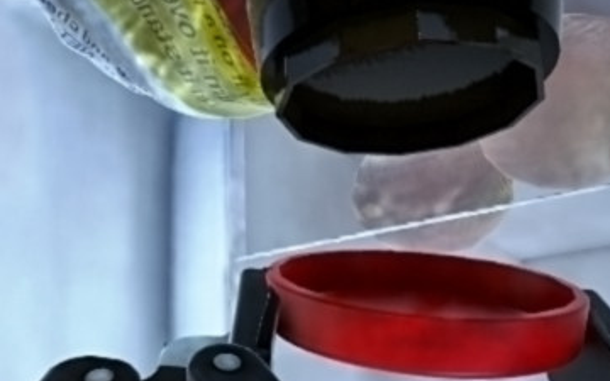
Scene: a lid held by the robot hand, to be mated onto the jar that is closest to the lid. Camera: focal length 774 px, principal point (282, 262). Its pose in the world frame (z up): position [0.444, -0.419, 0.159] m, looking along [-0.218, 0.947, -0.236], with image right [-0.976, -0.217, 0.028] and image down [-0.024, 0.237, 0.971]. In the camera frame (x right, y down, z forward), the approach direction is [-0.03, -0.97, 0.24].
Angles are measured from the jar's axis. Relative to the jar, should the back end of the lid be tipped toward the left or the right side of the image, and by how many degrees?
Toward the right side, 9 degrees
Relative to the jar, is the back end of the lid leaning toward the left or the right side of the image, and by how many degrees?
Toward the left side, 9 degrees
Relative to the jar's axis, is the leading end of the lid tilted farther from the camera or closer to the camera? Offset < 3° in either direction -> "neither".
Closer
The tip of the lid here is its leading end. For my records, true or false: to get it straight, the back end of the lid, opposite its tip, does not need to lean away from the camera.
True
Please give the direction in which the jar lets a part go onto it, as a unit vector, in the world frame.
[0.00, 0.00, -1.00]
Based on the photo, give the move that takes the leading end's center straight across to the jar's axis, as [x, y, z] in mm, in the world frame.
[0.3, 0.4, 0.0]
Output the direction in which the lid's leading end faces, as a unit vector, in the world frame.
[0.01, -0.43, -0.90]
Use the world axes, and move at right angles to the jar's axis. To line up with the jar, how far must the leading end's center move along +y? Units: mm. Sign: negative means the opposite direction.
0
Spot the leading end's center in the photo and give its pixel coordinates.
(422, 277)
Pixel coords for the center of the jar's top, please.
(408, 107)
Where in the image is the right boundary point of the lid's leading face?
(586, 291)
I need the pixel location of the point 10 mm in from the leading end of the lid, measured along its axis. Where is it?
(418, 324)
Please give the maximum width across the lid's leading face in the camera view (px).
324 px
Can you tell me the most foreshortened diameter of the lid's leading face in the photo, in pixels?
64 px
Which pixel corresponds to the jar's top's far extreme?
(411, 155)
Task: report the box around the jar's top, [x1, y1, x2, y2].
[277, 40, 545, 155]
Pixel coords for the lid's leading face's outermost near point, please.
(412, 315)
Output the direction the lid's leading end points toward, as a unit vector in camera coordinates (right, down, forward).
[0.05, -0.98, -0.19]
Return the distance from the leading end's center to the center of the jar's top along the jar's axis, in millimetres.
38 mm
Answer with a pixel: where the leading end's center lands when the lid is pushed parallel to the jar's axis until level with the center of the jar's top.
(410, 106)
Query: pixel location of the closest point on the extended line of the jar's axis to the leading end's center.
(420, 277)
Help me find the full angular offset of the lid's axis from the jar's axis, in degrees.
25°
